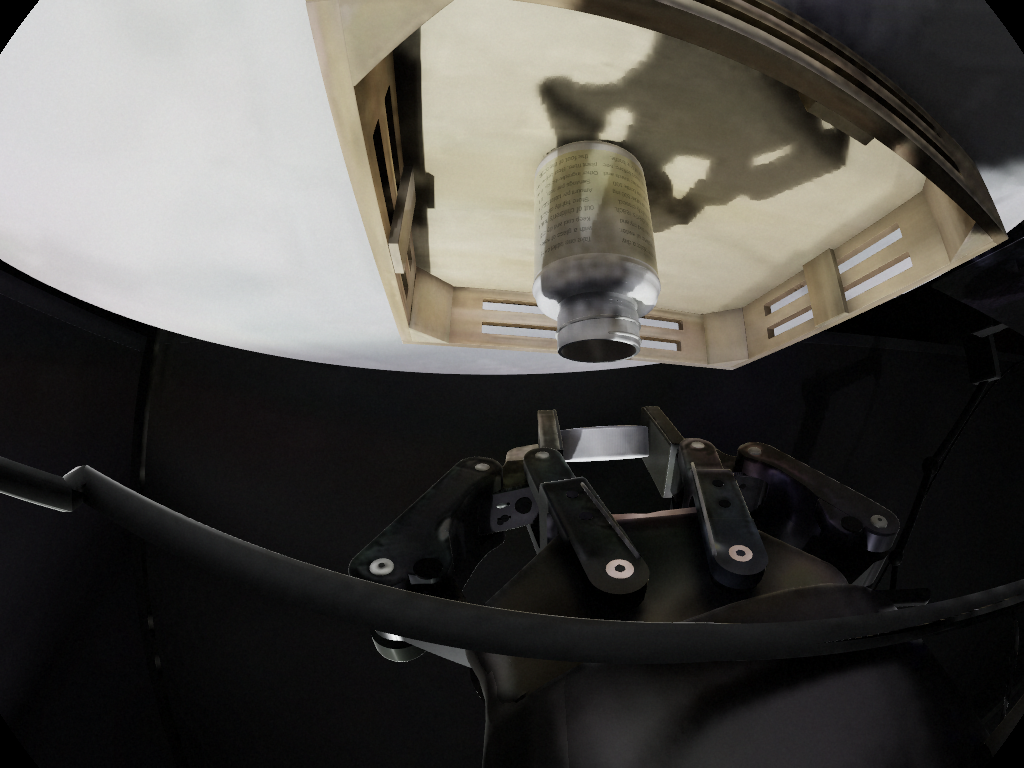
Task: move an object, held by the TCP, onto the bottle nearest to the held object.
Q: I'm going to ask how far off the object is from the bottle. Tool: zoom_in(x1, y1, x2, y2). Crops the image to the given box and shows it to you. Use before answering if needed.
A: zoom_in(520, 280, 710, 470)
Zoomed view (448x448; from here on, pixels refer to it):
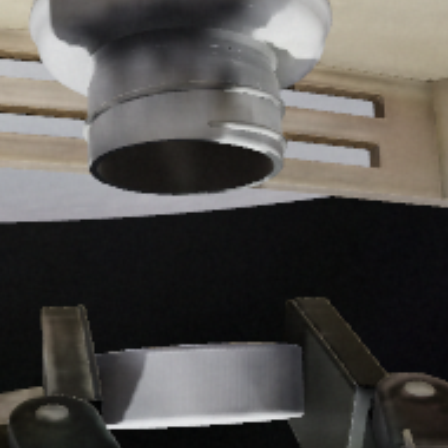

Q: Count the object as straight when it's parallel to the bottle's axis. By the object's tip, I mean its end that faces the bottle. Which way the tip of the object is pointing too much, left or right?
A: It points too much to the left.

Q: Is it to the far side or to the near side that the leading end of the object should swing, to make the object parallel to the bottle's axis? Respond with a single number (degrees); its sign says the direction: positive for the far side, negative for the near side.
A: 1

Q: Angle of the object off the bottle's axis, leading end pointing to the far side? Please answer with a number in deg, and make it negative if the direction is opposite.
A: -1
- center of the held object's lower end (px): (188, 356)
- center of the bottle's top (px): (186, 169)
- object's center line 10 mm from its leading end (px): (190, 414)
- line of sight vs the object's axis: 85 deg
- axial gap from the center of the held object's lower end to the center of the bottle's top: 32.8 mm
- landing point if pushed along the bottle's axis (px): (185, 173)
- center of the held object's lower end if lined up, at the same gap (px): (188, 355)
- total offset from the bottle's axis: 2.1 mm
